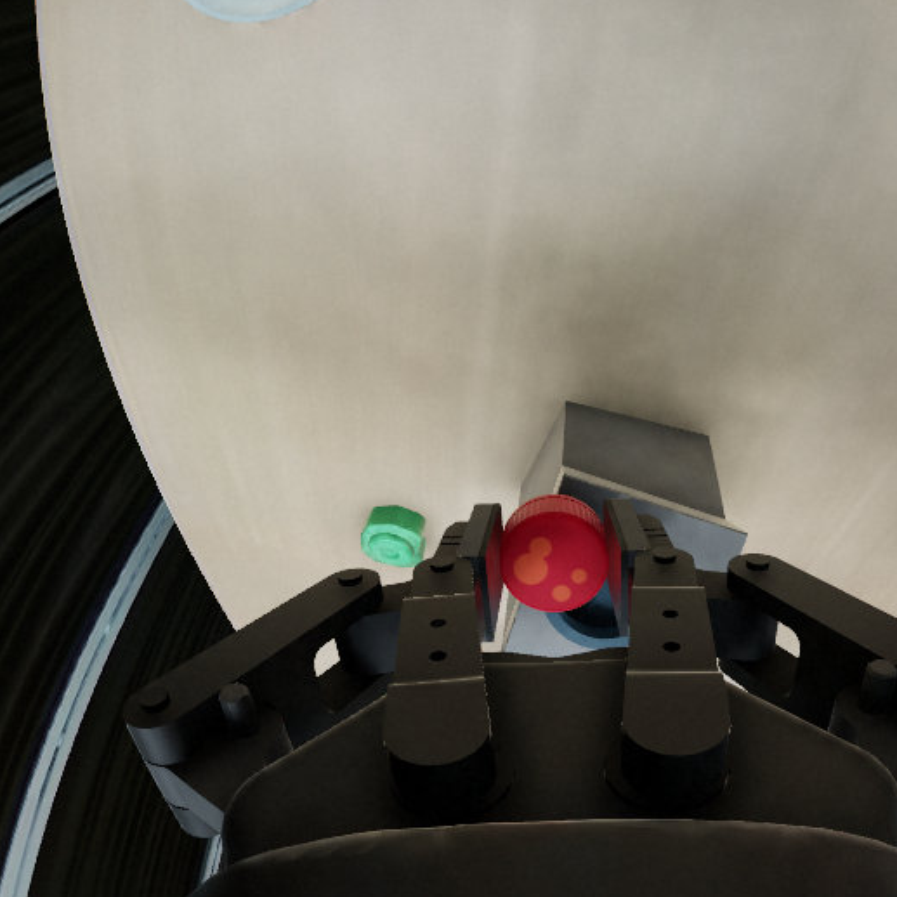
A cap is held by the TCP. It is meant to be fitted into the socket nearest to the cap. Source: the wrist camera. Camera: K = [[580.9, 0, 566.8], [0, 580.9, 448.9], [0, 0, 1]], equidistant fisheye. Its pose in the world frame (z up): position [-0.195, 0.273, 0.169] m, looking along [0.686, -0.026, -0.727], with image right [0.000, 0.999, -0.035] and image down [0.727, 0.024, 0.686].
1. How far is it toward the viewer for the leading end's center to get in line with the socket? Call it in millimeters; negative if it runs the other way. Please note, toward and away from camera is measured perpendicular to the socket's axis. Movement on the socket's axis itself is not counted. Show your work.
Leading end at [553, 543], socket at [606, 588]
Gap along the axis ≈ 4.9 mm
Pushed straight in, it lands at [553, 539]
Its miss has a component of 58.6 px toward the viewer
Scale that way ≈ 3.26 px/mm
Offset = 58.6 / 3.26 = 18.0 mm
So: -18.0
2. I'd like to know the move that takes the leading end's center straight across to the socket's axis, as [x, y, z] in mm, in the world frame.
[12.0, 16.0, 8.8]
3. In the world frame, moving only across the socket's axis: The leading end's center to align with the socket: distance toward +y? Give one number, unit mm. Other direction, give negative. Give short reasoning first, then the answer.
Move to the right ≈ 12.5 mm, along [-0.13, 0.97, -0.18]
Move away from the viewer ≈ 18.0 mm, along [0.76, 0.22, 0.62]
y: 12.5 × 0.97 + 18.0 × 0.22 = 16.1 mm
So: 16.1
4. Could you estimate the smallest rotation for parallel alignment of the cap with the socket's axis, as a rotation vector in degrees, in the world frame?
[0, -9, 1]
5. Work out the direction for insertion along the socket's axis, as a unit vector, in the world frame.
[0.64, -0.06, -0.77]
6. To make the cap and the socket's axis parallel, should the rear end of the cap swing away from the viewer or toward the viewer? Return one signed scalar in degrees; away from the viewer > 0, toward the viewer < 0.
-9
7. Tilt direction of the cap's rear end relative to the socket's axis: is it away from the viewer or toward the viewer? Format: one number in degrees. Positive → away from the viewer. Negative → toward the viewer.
9
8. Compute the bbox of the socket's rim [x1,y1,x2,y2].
[552, 536, 660, 638]
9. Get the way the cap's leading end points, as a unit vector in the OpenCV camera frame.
[-0.04, -0.21, 0.98]
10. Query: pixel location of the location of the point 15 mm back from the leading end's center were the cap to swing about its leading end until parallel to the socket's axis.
[554, 556]
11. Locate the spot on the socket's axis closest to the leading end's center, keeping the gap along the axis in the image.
[608, 593]
